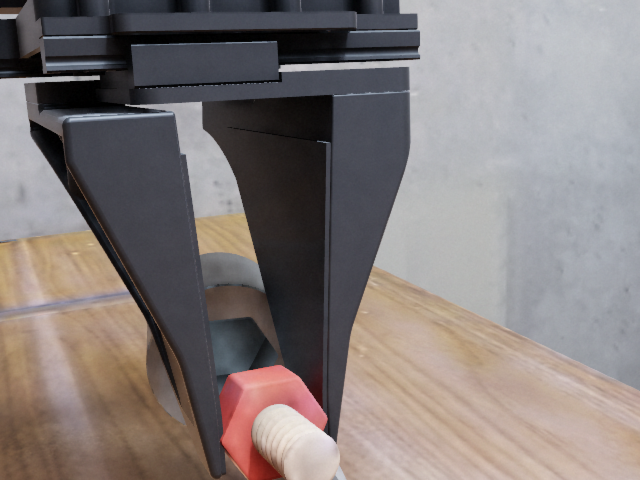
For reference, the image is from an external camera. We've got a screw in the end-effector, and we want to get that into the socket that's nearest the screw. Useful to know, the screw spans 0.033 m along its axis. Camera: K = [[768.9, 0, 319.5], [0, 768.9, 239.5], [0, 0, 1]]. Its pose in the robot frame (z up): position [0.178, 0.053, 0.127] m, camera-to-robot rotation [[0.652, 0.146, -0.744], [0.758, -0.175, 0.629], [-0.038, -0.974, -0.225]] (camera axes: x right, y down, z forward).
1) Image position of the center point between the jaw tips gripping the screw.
(262, 454)
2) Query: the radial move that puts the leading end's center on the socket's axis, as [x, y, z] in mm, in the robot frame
[-1.9, -3.4, 1.3]
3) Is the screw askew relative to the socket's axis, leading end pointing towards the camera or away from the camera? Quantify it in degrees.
4° away
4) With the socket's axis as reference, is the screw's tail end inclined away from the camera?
No
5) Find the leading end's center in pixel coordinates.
(257, 414)
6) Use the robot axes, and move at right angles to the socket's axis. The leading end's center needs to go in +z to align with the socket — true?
Yes
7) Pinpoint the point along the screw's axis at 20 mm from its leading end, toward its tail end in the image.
(289, 441)
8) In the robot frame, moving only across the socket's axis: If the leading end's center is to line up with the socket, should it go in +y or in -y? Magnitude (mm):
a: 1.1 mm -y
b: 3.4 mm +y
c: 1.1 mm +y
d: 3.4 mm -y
d
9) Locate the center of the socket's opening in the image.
(228, 361)
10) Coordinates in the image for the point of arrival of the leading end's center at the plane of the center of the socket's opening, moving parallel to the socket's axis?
(242, 364)
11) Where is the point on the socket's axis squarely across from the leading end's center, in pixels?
(240, 411)
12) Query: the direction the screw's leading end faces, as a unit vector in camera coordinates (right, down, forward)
[-0.40, -0.08, 0.91]
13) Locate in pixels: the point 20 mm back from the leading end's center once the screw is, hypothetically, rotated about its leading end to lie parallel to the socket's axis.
(270, 455)
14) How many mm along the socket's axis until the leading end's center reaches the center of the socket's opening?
31.6 mm
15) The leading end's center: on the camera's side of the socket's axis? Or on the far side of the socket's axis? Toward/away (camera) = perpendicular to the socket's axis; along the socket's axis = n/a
Far side
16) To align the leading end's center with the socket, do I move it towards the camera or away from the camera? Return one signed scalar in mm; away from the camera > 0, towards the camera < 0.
-2.0
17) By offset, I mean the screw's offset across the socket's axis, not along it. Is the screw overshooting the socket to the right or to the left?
right
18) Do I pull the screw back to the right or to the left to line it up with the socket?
left
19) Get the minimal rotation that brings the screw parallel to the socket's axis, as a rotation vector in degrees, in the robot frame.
[3, 6, -12]
